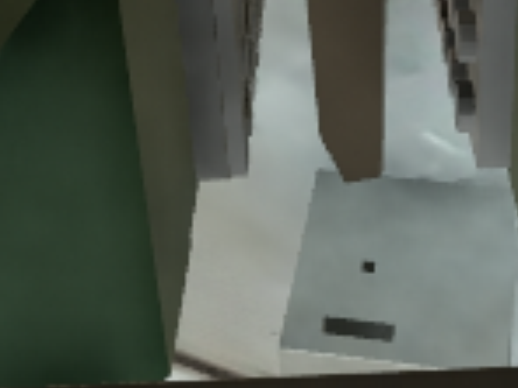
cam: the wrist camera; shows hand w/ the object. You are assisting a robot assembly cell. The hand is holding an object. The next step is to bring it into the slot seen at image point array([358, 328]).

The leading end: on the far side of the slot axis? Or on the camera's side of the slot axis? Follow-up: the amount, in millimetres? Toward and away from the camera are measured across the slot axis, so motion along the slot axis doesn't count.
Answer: Far side, 10.0 mm

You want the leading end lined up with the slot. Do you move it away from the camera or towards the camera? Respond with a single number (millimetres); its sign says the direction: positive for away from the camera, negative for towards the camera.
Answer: -10.0

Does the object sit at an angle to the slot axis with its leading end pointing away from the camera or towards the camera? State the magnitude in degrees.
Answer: Towards, 1 degree

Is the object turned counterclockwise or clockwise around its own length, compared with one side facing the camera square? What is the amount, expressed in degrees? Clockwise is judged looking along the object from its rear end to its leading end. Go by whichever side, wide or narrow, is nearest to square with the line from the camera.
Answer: Clockwise, 21 degrees

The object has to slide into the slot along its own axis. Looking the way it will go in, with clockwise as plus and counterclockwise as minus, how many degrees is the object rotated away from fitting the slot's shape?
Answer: +11°

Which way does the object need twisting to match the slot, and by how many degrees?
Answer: Counterclockwise, 11°
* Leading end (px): (351, 181)
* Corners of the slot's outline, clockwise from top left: (324, 315), (395, 324), (393, 342), (320, 333)
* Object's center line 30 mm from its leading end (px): (346, 47)
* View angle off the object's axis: 39 degrees
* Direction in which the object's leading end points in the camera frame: [0.02, 0.78, 0.63]
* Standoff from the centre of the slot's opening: 27.0 mm
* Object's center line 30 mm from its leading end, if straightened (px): (346, 50)
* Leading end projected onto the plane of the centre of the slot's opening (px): (356, 277)
